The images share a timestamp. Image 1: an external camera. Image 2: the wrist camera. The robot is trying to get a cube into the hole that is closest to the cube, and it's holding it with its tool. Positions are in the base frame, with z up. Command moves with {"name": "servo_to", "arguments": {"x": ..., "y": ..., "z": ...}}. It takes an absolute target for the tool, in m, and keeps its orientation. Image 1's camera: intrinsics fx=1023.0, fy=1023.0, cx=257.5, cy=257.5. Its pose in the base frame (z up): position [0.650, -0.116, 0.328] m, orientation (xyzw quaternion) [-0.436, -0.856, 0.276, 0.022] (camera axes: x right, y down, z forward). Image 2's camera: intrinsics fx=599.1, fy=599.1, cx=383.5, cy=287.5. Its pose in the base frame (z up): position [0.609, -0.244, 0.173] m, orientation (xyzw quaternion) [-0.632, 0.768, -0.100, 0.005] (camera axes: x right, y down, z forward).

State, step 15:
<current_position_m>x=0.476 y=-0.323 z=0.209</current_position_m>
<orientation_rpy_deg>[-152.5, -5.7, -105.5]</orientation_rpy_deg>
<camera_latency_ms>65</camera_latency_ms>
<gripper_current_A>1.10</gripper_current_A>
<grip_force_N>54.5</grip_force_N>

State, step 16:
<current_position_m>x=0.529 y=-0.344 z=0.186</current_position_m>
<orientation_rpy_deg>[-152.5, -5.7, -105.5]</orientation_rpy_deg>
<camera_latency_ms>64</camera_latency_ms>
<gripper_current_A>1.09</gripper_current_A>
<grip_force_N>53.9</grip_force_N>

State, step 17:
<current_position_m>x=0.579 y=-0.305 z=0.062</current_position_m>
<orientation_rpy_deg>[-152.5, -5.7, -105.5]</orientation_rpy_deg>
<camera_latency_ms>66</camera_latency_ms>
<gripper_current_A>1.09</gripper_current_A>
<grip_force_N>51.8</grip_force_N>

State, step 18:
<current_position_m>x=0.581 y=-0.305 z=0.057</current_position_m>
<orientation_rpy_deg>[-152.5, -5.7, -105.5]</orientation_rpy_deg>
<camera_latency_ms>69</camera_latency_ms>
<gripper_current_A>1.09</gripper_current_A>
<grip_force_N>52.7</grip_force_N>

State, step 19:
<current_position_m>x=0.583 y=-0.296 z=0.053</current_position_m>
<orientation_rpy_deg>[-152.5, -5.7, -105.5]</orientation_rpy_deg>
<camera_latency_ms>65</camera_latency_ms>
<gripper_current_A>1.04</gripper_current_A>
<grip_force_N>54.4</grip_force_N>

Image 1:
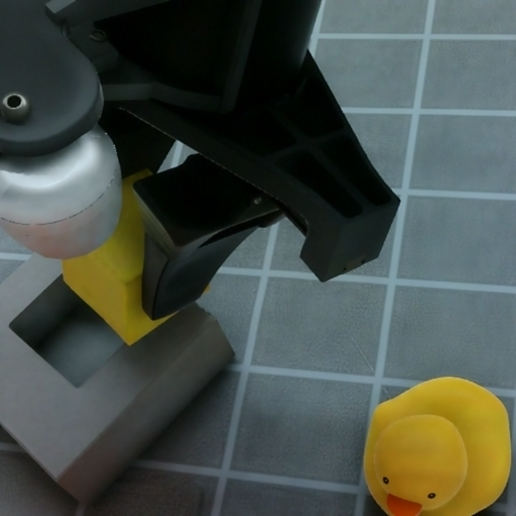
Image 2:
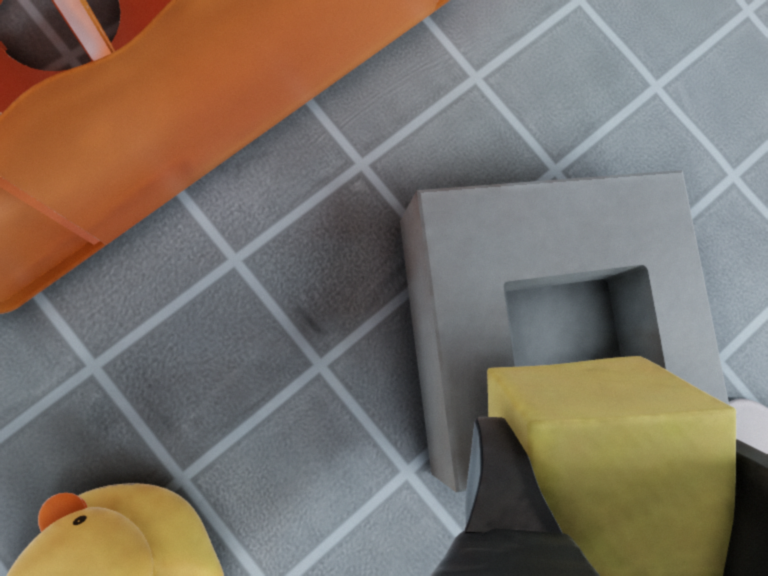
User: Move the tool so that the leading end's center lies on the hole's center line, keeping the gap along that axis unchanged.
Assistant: {"name": "servo_to", "arguments": {"x": 0.600, "y": -0.313, "z": 0.053}}

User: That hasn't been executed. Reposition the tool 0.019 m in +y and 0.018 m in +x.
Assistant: {"name": "servo_to", "arguments": {"x": 0.601, "y": -0.277, "z": 0.053}}
